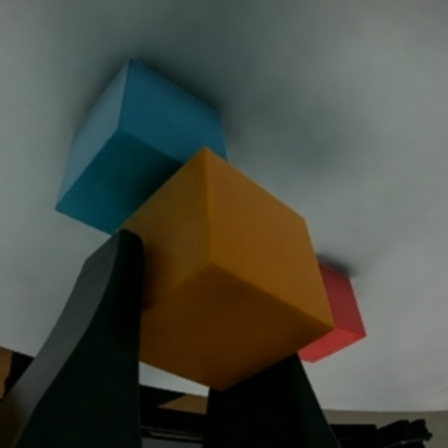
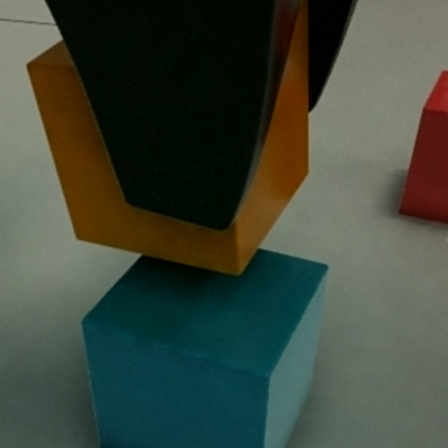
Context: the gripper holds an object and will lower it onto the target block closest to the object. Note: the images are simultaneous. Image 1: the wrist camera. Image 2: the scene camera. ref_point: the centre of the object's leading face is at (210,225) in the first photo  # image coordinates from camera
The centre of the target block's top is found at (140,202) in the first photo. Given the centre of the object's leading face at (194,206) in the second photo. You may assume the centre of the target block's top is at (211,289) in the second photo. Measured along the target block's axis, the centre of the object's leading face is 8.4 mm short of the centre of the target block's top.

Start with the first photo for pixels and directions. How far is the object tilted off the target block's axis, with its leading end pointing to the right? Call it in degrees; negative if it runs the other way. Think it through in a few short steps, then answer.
Leading end at (210,225)
30 mm back along its center line: (214,308)
If it were straight, that would be at (219,315)
The difference has a component of 5.1 px to the left
At about 4.03 px/mm, that's 5.1 / 4.03 = 1.3 mm
Its back end leans asin(1.3 / 30) = 2° that way, so its leading end points to the right
=> +2
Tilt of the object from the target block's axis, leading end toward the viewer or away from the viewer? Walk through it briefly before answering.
Leading end at (210,225)
30 mm back along its center line: (214,308)
If it were straight, that would be at (219,315)
The difference has a component of 7.1 px toward the viewer
At about 1.9 px/mm, that's 7.1 / 1.9 = 3.7 mm
Its back end leans asin(3.7 / 30) = 7° that way, so its leading end points away from the viewer
=> away
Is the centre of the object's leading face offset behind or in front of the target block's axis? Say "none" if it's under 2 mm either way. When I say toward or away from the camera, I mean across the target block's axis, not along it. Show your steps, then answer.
The first photo: leading end at (210,225), target block at (140,202)
The second photo: leading end at (194,206), target block at (211,289)
Let g be the gap along the axis, d the offset away from the first photo's camera, and s the offset to the right in the first photo
s ≈ 20.7 mm
In the first photo it looks 5.6 mm out along the axis: 0.74 g + 0.67 d - 0.07 s = 5.6
In the second photo it looks -4.0 mm across the axis (right is positive): 0.97 d - 0.25 s = -4.0
Solving: g = 8.4 mm, d = 1.2 mm
=> none
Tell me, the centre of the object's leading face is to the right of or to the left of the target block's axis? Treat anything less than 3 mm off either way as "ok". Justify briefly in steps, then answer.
Leading end at (210,225), target block at (140,202)
Gap along the axis ≈ 8.4 mm
Pushed straight on, it lands at (208,204)
Its miss has a component of 67.9 px to the right
Scale that way ≈ 3.29 px/mm
Offset = 67.9 / 3.29 = 20.6 mm
=> right
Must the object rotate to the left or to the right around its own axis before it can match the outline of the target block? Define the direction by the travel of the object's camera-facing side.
left
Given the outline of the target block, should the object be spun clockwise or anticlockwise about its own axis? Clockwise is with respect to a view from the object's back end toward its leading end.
anticlockwise
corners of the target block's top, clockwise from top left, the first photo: (118,127), (234,191), (157,257), (52,211)
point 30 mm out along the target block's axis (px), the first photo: (136,287)
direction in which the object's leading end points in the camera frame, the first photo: [-0.04, -0.56, 0.83]
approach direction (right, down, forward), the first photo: [-0.08, -0.66, 0.75]
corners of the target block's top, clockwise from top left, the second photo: (167,224), (331,261), (270,377), (77,320)
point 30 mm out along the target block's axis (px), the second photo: (212,156)
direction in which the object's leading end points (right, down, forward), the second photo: [0.13, 0.73, 0.67]
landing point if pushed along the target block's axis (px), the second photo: (194,238)
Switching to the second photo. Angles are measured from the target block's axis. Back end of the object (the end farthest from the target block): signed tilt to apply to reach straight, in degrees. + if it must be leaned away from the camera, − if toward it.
4°
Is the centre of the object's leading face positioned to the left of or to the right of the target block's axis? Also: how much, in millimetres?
left, 3.6 mm
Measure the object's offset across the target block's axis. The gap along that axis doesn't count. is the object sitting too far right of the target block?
no
